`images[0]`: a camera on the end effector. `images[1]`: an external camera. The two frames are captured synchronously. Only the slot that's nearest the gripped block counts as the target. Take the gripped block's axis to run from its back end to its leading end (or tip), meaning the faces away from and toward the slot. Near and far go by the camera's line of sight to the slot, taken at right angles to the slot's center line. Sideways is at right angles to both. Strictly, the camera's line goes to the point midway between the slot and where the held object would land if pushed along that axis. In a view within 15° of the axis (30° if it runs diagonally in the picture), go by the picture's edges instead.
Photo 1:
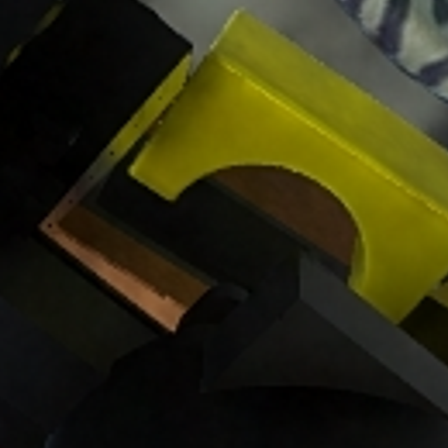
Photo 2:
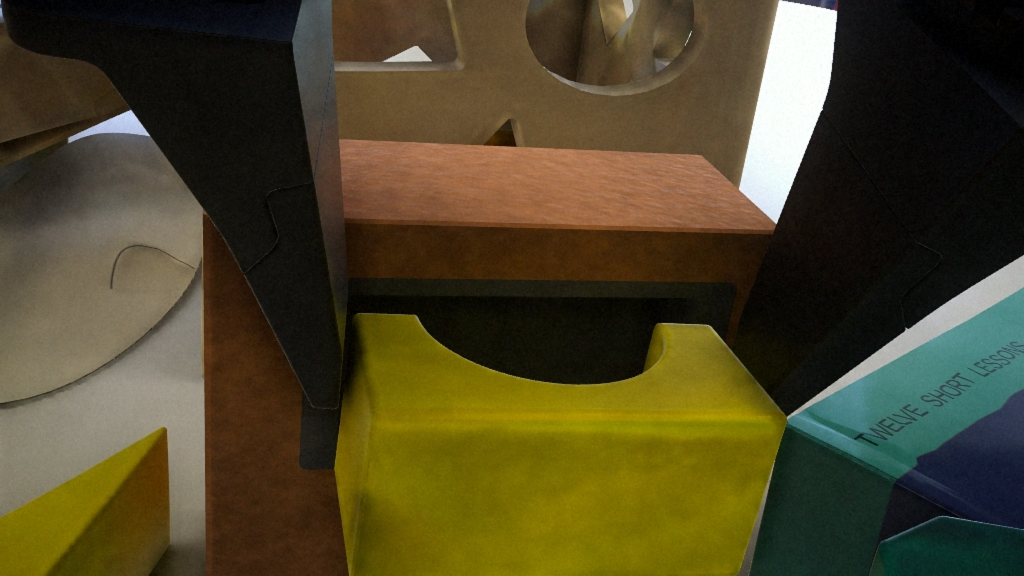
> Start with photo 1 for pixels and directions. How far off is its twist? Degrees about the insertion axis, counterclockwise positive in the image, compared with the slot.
-3

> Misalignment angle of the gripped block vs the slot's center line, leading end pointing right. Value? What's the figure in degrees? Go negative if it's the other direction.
1

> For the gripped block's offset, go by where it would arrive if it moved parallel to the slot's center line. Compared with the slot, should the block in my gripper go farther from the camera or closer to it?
It should go farther from the camera.

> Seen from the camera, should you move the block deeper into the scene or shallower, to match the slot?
Deeper

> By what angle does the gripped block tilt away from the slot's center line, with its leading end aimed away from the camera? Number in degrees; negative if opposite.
1

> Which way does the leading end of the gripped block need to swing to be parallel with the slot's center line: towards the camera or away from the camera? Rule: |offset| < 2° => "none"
none

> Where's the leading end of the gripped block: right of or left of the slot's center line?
Right

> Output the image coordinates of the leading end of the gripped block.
[269, 223]

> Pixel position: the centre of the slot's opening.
[238, 245]

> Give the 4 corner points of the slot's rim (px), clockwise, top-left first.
[132, 132], [356, 279], [351, 364], [94, 203]

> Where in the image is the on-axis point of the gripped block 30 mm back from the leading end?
[356, 117]

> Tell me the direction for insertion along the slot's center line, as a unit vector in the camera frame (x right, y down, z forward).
[-0.57, 0.69, 0.44]

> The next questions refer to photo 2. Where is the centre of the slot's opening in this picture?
[519, 375]

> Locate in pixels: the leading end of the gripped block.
[524, 394]

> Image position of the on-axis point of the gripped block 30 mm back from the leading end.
[574, 502]

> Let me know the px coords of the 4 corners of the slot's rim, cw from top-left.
[344, 294], [701, 298], [671, 446], [336, 454]

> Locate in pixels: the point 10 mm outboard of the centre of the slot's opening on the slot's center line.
[532, 405]

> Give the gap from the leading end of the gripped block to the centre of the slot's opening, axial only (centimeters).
1.0 cm

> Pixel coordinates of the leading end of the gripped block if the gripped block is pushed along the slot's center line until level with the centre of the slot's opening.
[512, 364]

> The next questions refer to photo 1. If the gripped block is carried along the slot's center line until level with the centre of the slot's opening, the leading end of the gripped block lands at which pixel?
[242, 255]
